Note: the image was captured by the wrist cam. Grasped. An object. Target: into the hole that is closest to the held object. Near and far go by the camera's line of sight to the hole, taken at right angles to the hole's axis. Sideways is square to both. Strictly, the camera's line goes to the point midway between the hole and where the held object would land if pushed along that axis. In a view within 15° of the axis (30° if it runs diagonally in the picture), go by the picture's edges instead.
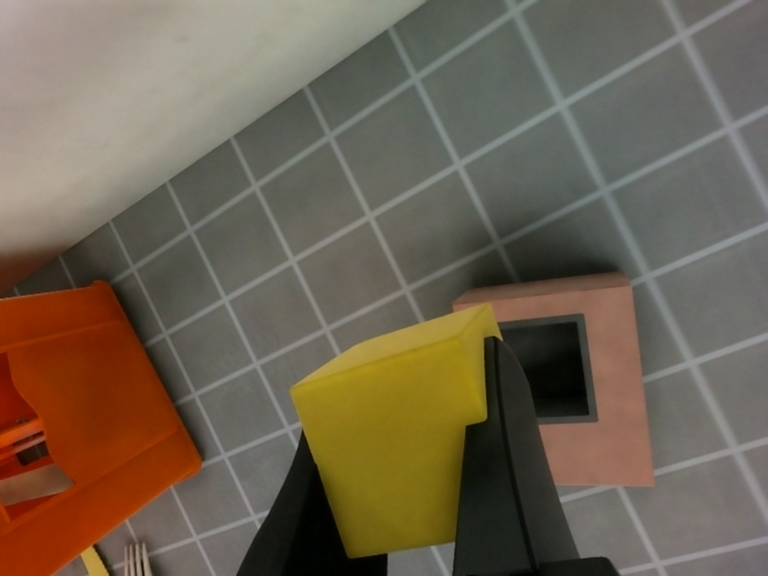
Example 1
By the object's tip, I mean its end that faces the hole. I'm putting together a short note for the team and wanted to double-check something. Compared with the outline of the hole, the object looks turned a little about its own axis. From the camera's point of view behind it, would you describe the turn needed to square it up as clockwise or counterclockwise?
Clockwise

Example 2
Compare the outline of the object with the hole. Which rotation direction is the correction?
Clockwise

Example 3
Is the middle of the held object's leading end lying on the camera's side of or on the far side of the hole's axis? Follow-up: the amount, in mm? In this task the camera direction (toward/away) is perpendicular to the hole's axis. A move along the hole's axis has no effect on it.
camera's side, 12.3 mm
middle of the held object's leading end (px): (444, 392)
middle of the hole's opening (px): (533, 372)
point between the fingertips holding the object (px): (424, 368)
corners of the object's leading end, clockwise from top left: (357, 341), (490, 301), (540, 447), (403, 473)
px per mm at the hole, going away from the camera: 2.6
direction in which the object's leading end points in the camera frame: [0.35, -0.15, 0.93]
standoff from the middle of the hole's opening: 81.4 mm
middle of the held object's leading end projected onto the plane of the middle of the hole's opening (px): (494, 320)
